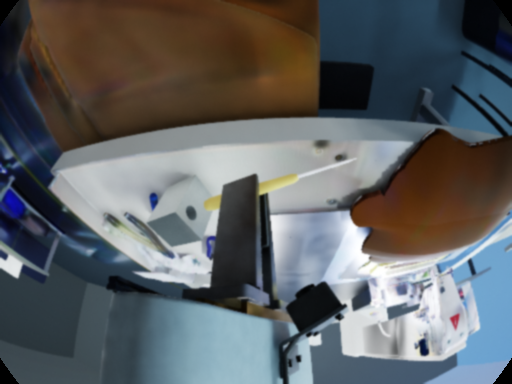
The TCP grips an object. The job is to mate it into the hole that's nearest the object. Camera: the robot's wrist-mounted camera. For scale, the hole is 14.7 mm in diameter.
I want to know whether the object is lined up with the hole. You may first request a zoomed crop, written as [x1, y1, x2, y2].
[150, 160, 250, 260]
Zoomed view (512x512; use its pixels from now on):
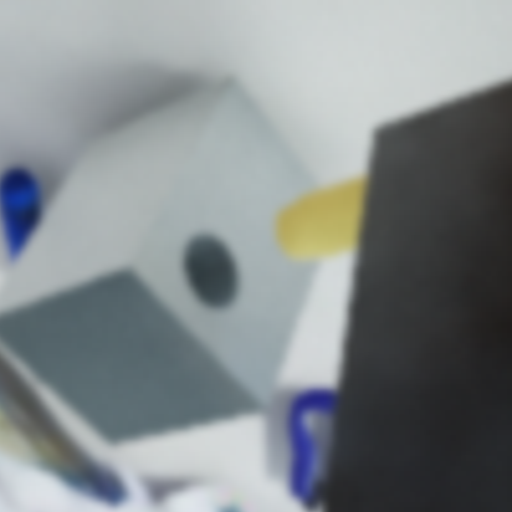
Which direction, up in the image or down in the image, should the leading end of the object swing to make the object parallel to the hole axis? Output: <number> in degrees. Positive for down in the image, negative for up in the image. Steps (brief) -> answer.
Leading end at (281, 236)
10 mm back along its center line: (329, 221)
If it were straight, that would be at (327, 221)
The difference has a component of 1.1 px down in the image
At about 5.99 px/mm, that's 1.1 / 5.99 = 0.2 mm
Its back end leans asin(0.2 / 10) = 1° that way, so its leading end points up in the image
So: 1
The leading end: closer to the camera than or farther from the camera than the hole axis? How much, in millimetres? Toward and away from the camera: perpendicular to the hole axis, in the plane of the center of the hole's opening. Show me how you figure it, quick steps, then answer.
Leading end at (281, 236), hole at (212, 271)
Gap along the axis ≈ 20.1 mm
Pushed straight in, it lands at (199, 265)
Its miss has a component of 10.5 px closer to the camera
Scale that way ≈ 3.52 px/mm
Offset = 10.5 / 3.52 = 3.0 mm
So: 3.0 mm closer
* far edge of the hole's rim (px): (235, 262)
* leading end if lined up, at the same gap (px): (294, 243)
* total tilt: 4°
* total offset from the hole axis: 3.5 mm
